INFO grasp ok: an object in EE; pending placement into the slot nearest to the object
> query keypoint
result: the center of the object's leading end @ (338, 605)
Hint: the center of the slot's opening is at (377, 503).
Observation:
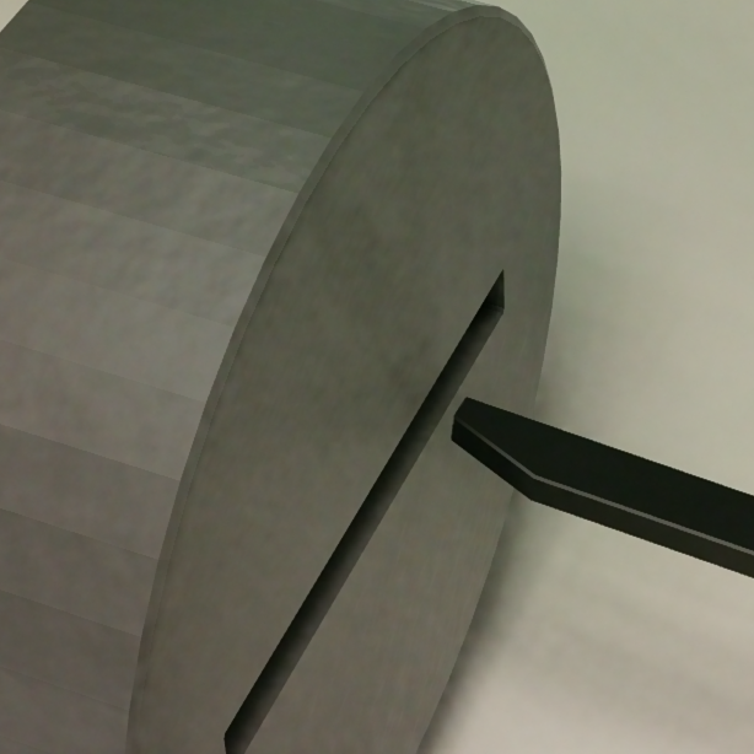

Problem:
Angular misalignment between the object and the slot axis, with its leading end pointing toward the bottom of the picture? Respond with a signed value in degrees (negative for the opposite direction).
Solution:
-2.1
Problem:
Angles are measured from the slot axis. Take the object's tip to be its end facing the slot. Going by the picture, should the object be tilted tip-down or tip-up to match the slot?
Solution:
tip-down
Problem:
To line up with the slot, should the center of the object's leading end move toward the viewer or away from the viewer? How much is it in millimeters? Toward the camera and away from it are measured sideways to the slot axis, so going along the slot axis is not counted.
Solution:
away, 11.4 mm
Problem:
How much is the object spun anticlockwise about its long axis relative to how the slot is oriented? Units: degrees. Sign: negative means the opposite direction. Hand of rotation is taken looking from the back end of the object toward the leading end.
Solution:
-6.4
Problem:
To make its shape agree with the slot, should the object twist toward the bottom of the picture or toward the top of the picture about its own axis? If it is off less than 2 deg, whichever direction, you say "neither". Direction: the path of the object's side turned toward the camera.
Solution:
down
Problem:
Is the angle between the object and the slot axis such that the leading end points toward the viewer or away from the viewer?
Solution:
toward
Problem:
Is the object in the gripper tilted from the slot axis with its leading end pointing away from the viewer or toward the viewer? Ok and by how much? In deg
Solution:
toward, 3.3 deg
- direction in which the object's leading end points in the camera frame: [-0.93, -0.31, 0.21]
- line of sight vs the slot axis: 72.5 deg
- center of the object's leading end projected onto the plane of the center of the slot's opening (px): (312, 597)
